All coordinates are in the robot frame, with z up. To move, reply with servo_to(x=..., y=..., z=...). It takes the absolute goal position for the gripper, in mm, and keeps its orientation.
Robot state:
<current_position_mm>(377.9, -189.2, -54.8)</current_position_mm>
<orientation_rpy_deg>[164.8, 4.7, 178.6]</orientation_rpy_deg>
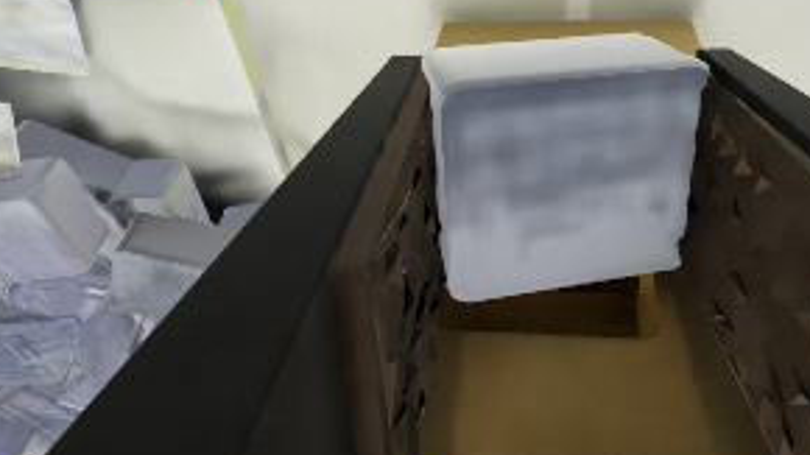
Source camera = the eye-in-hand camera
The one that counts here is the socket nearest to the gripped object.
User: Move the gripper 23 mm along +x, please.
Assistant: servo_to(x=400.9, y=-189.2, z=-54.8)

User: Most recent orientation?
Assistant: [164.8, 4.7, 178.6]
